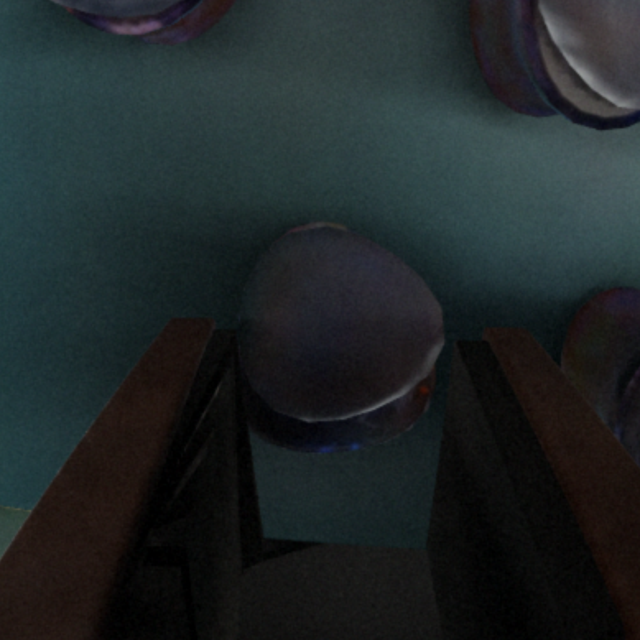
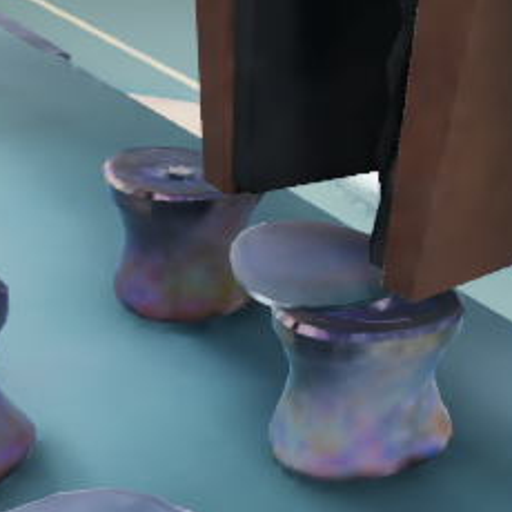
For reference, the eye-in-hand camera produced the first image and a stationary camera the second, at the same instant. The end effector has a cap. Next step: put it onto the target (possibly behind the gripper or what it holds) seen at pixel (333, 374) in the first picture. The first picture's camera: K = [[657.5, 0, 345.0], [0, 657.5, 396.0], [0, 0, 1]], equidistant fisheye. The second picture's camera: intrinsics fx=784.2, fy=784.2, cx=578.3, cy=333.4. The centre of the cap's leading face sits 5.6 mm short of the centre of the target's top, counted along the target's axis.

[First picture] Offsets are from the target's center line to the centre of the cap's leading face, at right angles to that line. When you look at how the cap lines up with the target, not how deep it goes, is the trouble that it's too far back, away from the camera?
No

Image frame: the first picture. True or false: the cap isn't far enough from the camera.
True

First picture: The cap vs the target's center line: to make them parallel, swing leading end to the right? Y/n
No

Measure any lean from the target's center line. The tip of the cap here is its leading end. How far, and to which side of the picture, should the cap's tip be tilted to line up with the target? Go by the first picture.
3° to the left

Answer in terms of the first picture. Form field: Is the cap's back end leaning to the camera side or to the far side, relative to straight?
The back end leans 2° to the camera side.

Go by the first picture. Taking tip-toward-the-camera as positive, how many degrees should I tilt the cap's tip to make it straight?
2 degrees
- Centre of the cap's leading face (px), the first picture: (336, 327)
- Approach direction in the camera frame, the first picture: [-0.08, -0.47, 0.88]
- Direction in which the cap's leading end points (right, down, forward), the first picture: [-0.03, -0.46, 0.89]
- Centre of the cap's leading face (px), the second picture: (320, 267)
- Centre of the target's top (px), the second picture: (367, 292)
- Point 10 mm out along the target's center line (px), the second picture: (372, 217)
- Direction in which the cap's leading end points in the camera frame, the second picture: [-0.22, 0.84, 0.50]
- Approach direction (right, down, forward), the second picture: [-0.18, 0.87, 0.46]
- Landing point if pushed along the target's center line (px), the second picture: (318, 311)
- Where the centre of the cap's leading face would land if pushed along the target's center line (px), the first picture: (332, 307)
